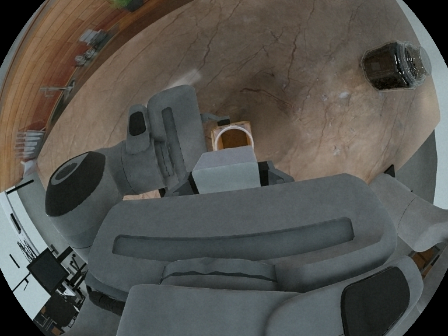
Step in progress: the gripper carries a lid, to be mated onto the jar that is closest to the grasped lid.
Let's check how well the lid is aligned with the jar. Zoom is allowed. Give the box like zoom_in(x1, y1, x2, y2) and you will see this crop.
zoom_in(190, 110, 300, 220)
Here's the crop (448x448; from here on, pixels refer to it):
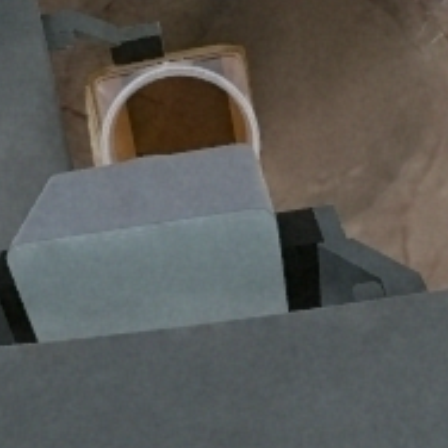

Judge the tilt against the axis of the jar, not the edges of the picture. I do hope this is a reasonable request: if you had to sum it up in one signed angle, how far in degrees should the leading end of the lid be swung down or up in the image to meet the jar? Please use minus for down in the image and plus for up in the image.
-16°

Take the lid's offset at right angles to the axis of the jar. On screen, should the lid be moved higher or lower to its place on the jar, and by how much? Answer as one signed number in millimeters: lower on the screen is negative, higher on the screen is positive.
+19.0 mm

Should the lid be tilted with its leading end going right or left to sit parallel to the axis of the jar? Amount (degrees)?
left, 2°

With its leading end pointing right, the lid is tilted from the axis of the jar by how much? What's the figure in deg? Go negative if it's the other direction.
2
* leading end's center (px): [167, 247]
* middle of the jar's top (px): [180, 147]
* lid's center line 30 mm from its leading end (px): [162, 322]
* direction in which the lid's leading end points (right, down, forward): [0.08, -0.53, 0.84]
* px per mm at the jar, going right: 3.3

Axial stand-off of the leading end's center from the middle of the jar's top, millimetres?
Unclear from nearly end-on: probably 39 to 61 mm. A look from the side would settle it.
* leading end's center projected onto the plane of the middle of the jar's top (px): [169, 207]
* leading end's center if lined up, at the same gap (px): [182, 173]
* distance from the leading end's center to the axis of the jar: 19.3 mm
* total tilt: 16°
